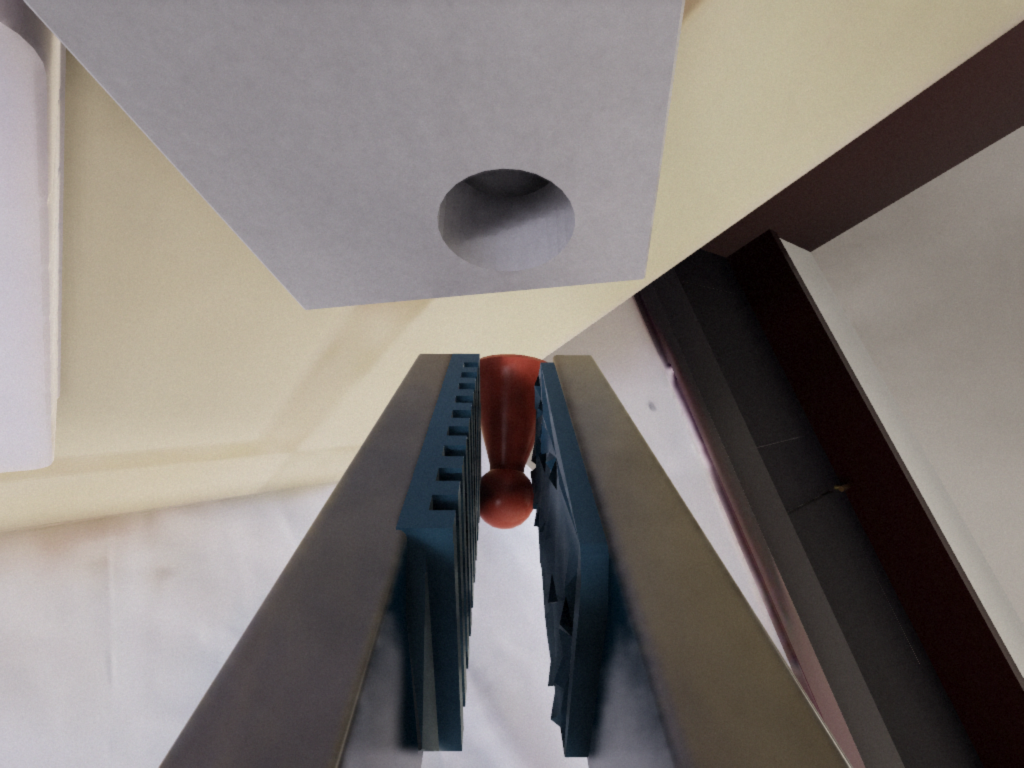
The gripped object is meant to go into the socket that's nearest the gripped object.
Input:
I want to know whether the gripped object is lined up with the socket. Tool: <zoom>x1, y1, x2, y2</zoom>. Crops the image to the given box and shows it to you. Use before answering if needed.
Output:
<zoom>200, 100, 770, 670</zoom>
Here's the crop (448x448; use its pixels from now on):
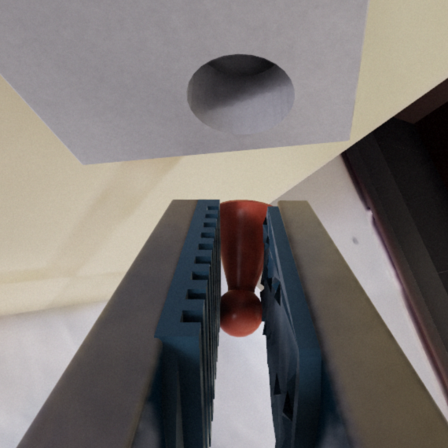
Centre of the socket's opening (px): x=240, y=99
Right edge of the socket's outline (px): x=294, y=99
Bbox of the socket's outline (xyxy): [187, 54, 294, 134]
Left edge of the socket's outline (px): x=186, y=99
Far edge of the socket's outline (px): x=241, y=134
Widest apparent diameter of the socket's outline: 108 px
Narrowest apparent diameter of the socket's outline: 80 px
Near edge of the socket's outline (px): x=240, y=53
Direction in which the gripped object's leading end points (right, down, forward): [0.08, -0.93, 0.36]
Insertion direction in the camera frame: [0.00, -0.89, 0.45]
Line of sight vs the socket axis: 45°
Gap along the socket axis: 9.2 mm
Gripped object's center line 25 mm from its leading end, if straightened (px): x=247, y=328
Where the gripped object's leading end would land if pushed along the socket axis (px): x=247, y=179
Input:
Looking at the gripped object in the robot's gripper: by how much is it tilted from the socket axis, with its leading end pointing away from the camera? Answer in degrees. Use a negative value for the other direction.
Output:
-5
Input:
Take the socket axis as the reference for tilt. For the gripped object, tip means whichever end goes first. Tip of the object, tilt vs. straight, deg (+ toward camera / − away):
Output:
5°
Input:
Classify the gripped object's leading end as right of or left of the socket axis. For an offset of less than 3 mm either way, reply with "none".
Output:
none
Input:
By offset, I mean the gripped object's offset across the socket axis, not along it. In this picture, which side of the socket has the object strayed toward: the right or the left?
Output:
It has strayed toward the right.
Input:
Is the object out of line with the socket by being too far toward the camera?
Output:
No
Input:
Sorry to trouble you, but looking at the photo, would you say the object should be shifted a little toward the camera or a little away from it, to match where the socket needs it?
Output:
toward
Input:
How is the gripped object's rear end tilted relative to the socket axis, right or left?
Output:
Left
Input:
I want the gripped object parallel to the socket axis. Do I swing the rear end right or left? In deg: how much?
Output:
Right, 4°
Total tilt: 7°
